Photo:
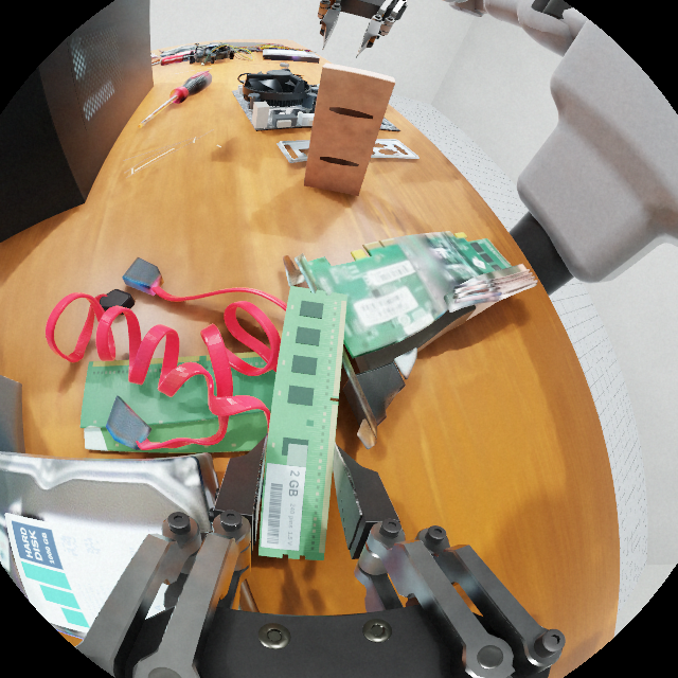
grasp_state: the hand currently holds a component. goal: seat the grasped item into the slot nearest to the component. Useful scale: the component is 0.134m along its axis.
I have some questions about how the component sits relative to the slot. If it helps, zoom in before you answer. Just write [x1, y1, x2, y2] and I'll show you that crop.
[60, 50, 480, 470]
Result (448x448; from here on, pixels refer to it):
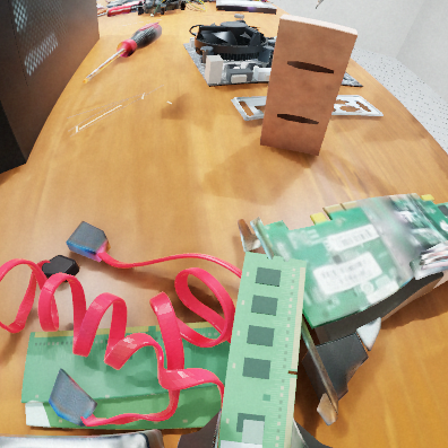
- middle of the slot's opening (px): (297, 119)
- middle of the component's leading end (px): (276, 256)
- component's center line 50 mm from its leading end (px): (262, 357)
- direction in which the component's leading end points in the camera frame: [0.10, -0.93, 0.34]
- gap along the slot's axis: 136 mm
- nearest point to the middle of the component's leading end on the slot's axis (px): (274, 256)
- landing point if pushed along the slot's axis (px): (298, 119)
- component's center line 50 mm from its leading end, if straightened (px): (262, 355)
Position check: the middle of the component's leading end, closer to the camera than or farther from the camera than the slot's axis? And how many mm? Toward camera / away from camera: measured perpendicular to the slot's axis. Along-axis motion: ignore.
0 mm
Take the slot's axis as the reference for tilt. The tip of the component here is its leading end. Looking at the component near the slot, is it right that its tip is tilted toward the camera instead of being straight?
Yes
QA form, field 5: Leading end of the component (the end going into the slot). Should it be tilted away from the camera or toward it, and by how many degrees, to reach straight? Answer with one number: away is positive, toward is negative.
5.0°
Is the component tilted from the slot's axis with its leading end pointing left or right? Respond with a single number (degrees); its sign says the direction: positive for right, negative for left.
0.0
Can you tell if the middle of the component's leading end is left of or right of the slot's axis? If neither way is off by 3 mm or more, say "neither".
neither
